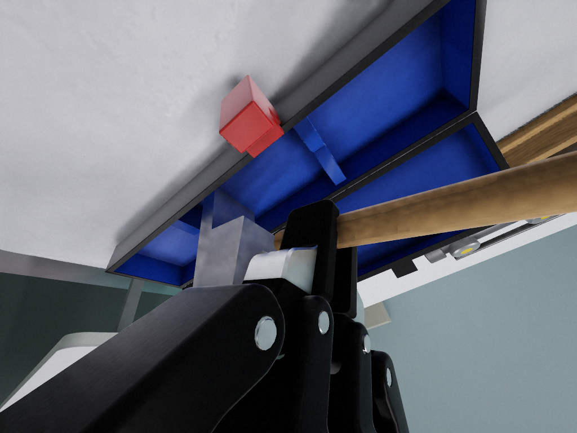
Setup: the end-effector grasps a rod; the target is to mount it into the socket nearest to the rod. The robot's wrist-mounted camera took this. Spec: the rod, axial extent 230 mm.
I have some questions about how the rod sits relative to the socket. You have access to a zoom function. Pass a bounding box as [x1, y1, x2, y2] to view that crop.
[210, 220, 320, 330]
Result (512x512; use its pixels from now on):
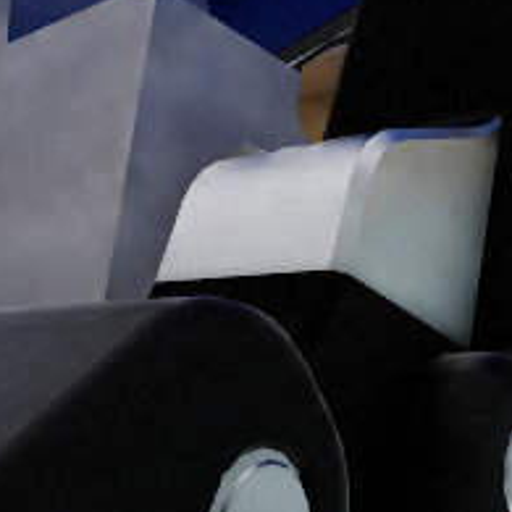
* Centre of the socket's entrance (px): x=257, y=205
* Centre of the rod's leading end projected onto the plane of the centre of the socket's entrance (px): x=242, y=138
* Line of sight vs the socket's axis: 51°
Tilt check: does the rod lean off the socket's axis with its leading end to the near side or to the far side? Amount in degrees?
Far side, 8°
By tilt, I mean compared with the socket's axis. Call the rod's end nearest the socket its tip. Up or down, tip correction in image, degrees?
Down 4°
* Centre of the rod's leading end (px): x=333, y=110
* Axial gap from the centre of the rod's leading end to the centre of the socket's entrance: 13 mm
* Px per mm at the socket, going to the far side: 5.9
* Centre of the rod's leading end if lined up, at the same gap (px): x=351, y=182
